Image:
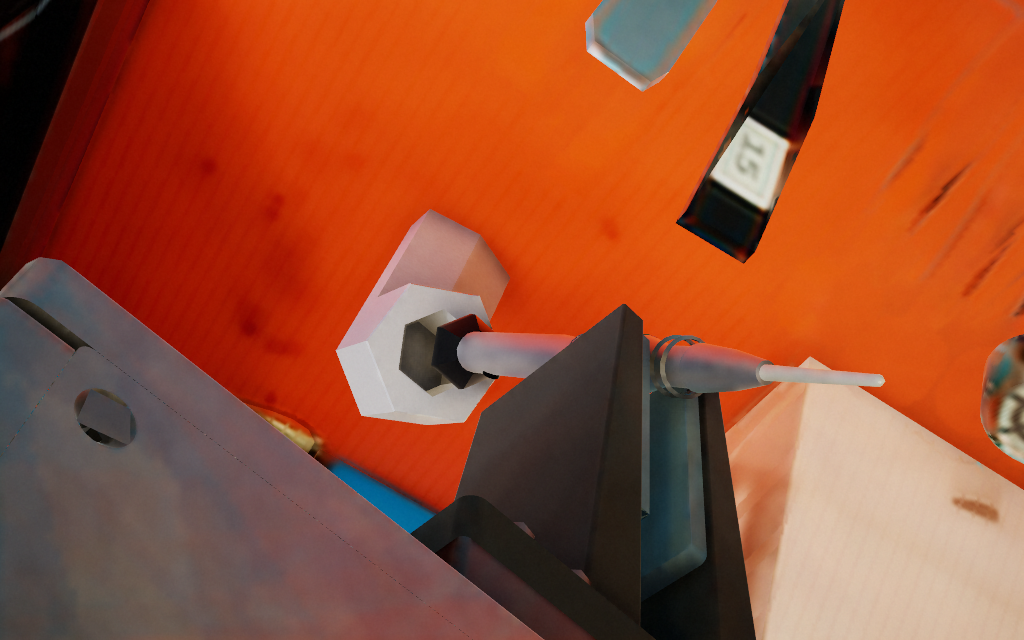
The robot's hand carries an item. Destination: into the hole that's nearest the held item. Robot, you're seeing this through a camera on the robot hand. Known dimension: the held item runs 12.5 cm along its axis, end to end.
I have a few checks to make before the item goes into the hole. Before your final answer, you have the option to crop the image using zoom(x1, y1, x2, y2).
zoom(300, 200, 560, 460)
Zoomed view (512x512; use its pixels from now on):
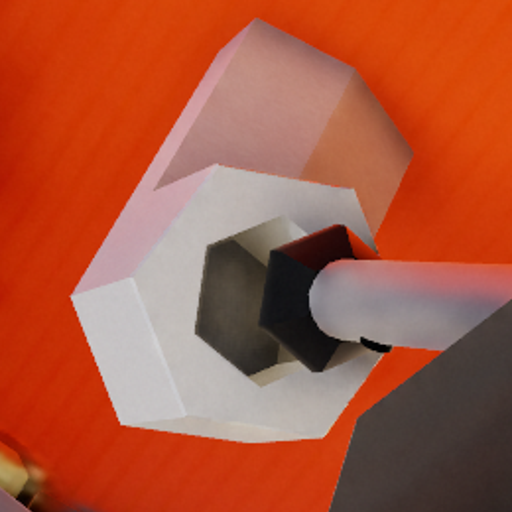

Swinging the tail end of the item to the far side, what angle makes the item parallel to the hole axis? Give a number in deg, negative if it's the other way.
-1

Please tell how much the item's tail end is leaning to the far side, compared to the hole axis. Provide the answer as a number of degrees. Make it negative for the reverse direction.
1

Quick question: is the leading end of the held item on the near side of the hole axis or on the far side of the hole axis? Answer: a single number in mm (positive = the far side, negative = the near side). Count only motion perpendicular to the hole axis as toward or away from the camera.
4

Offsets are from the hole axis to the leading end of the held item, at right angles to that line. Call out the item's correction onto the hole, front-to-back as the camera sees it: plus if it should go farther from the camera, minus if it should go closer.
-4 mm

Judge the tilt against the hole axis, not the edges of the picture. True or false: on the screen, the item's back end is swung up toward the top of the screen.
False

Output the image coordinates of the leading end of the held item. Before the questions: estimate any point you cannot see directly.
(321, 297)

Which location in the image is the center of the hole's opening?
(272, 300)

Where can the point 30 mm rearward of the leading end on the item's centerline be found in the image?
(442, 306)

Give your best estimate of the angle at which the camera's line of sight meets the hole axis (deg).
19°

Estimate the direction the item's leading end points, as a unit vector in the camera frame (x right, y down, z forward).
[-0.41, 0.00, 0.91]

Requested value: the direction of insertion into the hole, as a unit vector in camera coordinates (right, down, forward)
[-0.38, 0.10, 0.92]

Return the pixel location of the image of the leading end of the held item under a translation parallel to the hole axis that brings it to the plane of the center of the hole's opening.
(312, 299)
